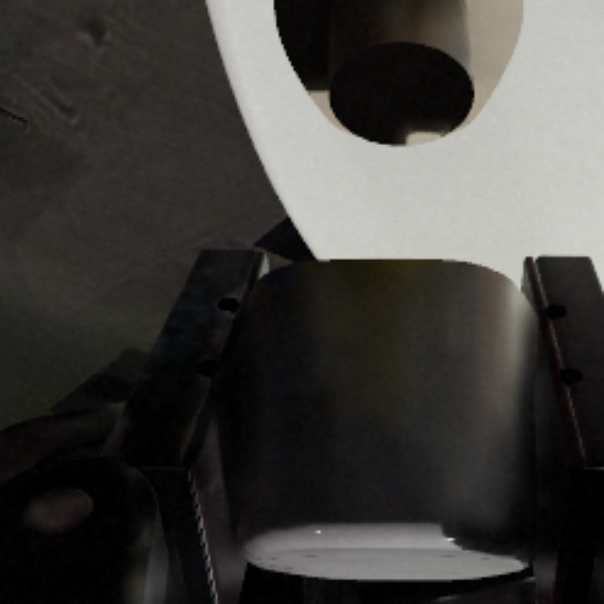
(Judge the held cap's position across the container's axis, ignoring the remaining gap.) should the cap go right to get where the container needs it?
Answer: yes

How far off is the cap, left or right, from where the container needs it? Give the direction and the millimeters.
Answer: 2 mm left

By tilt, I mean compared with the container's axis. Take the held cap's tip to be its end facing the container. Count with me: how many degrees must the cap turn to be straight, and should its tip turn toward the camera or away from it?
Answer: 7 degrees, away from the camera.

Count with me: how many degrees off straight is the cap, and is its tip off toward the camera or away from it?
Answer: 7 degrees, toward the camera.
